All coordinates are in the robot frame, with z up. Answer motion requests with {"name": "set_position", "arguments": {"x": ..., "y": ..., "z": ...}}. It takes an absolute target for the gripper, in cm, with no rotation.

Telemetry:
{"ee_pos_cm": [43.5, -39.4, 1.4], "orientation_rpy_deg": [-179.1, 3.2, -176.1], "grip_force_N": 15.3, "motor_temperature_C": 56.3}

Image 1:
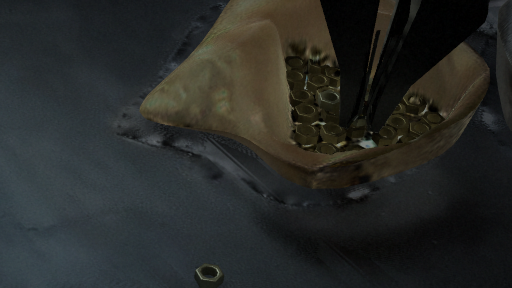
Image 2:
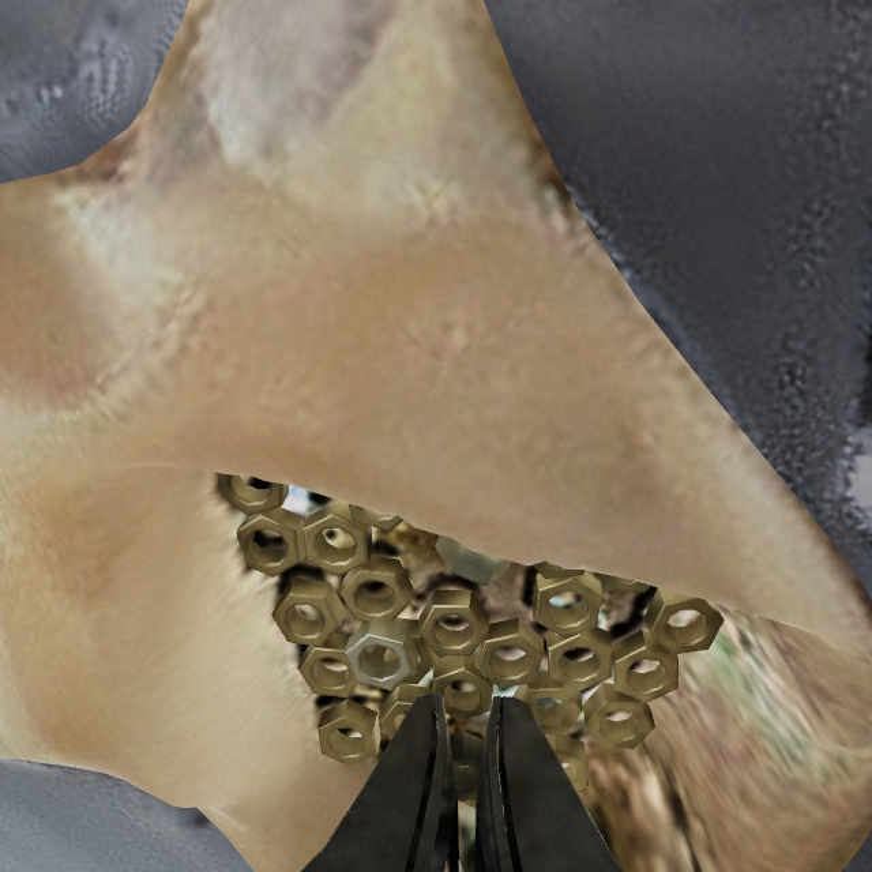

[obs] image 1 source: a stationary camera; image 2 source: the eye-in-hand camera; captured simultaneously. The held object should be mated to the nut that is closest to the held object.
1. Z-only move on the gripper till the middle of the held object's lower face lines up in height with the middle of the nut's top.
{"name": "set_position", "arguments": {"x": 43.5, "y": -39.4, "z": 0.8}}
